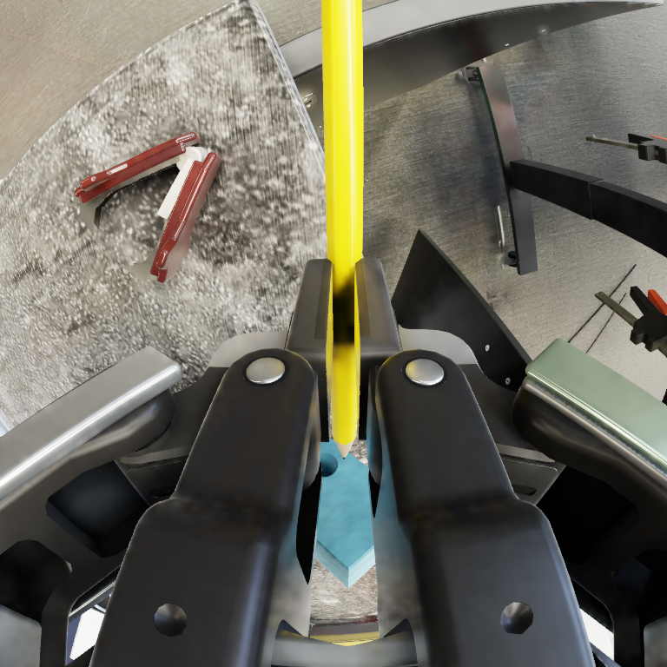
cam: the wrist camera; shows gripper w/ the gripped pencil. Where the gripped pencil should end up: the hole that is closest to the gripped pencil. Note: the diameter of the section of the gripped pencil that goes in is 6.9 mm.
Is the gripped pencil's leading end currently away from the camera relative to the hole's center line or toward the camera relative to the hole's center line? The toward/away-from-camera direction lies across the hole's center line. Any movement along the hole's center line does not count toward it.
away
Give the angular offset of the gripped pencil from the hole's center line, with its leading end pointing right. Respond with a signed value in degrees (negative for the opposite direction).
-0.5
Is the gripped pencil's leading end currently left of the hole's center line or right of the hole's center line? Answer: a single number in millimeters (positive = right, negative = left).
8
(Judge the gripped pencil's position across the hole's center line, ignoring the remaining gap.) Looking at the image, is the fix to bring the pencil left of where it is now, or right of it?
The fix is to bring it left.
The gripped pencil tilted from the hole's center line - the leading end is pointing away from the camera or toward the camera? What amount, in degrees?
1.3° away
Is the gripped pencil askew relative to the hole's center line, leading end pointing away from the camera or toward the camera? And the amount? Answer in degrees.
1.3° away
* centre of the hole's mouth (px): [322, 464]
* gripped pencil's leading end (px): [344, 459]
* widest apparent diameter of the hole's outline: 31 px
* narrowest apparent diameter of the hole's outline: 24 px
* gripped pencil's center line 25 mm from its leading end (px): [344, 413]
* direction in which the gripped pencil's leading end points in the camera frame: [0.02, 0.83, 0.55]
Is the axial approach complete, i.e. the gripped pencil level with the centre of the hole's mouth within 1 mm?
yes
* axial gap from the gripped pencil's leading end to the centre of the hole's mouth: 0 mm
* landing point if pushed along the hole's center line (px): [344, 460]
